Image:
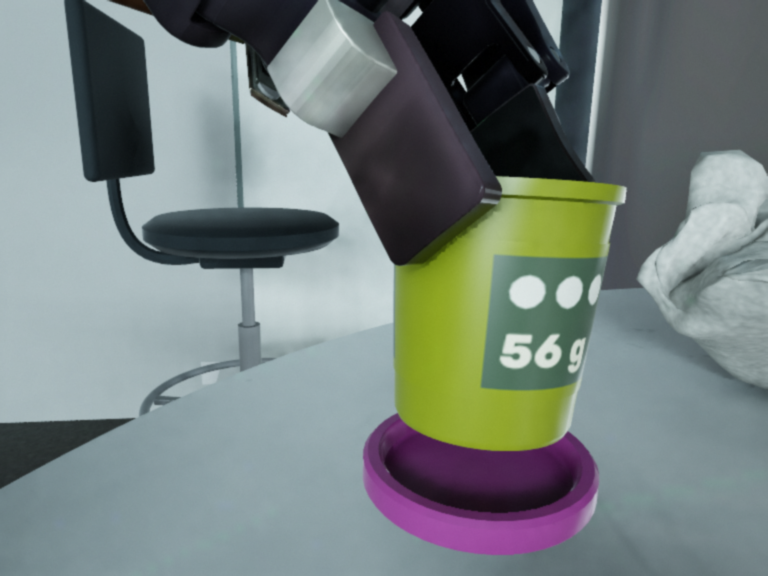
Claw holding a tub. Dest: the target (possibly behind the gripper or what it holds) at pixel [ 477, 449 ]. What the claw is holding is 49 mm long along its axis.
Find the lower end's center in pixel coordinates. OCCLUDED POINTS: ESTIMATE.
x=479, y=414

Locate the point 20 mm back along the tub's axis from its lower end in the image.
x=487, y=324

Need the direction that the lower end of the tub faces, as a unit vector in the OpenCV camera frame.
[-0.05, 0.99, 0.15]

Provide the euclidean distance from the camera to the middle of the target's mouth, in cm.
12.8 cm

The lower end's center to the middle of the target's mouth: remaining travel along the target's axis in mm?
8.3 mm

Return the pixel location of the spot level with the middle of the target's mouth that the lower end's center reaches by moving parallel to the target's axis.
x=477, y=449

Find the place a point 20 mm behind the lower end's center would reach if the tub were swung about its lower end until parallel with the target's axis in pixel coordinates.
x=484, y=326

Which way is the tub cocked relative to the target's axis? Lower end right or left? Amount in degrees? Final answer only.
1° left

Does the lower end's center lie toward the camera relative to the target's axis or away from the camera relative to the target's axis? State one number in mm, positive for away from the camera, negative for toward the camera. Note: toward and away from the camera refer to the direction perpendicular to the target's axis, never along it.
0.2

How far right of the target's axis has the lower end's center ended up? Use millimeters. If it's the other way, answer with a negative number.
0.1

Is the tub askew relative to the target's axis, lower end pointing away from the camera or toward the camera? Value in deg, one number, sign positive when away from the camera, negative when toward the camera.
-6
